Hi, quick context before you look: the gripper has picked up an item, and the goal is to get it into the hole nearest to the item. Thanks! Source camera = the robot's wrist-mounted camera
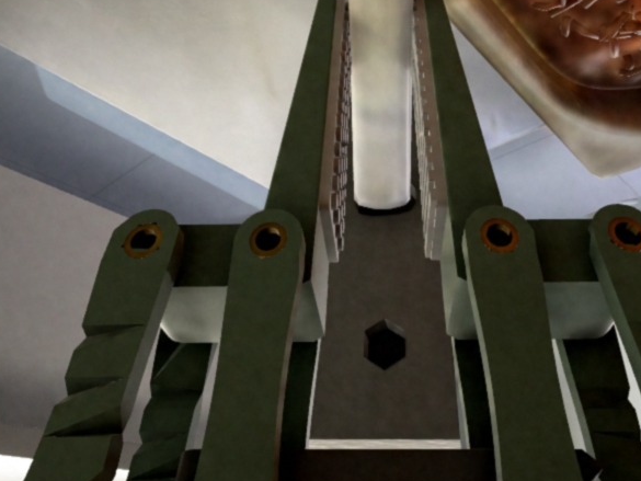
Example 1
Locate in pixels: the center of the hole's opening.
[384, 197]

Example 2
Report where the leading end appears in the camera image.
[382, 201]

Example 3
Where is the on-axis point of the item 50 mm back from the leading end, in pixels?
[381, 115]

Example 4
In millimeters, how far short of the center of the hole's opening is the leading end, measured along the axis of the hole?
10.7 mm

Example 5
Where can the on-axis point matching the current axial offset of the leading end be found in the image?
[381, 184]

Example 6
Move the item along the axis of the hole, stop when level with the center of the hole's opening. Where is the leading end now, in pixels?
[385, 214]

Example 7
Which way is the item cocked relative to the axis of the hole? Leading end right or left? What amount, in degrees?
left, 7°

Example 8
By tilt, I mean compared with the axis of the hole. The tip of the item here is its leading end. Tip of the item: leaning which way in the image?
Left

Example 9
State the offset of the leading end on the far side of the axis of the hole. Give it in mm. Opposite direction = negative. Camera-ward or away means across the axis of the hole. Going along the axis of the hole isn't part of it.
-7.8

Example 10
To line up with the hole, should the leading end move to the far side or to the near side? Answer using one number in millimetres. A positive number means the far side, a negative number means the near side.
+7.8

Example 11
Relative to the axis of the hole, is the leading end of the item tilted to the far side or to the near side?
near side

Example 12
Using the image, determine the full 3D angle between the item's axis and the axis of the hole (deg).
8°
